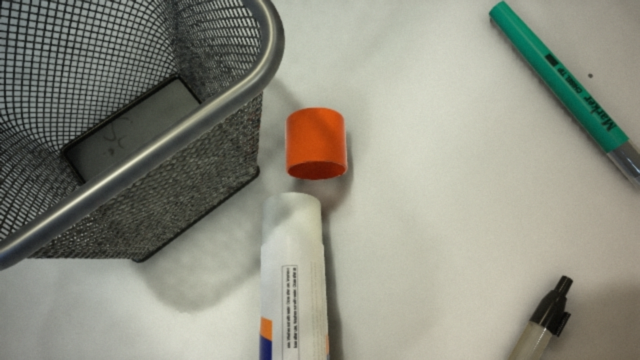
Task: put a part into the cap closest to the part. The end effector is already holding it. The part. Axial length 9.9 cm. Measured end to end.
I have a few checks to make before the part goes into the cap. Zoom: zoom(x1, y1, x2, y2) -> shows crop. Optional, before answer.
zoom(120, 60, 420, 360)
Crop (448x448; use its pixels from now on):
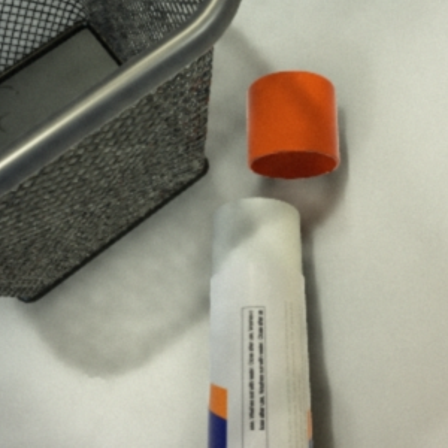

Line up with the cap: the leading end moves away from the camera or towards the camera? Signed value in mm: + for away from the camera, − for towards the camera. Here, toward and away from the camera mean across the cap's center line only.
1.1

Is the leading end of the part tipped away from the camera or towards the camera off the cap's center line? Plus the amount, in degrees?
12° away

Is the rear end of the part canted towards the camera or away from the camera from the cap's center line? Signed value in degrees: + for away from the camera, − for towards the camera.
-12

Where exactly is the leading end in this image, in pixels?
(256, 218)

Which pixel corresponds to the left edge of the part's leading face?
(213, 219)

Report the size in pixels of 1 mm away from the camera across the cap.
1.1

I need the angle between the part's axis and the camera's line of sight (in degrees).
64

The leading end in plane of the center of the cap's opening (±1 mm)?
No

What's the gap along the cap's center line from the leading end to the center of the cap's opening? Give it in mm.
16.0 mm

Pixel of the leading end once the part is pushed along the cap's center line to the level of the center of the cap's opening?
(255, 165)

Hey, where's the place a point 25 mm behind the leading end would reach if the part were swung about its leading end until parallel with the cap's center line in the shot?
(258, 305)
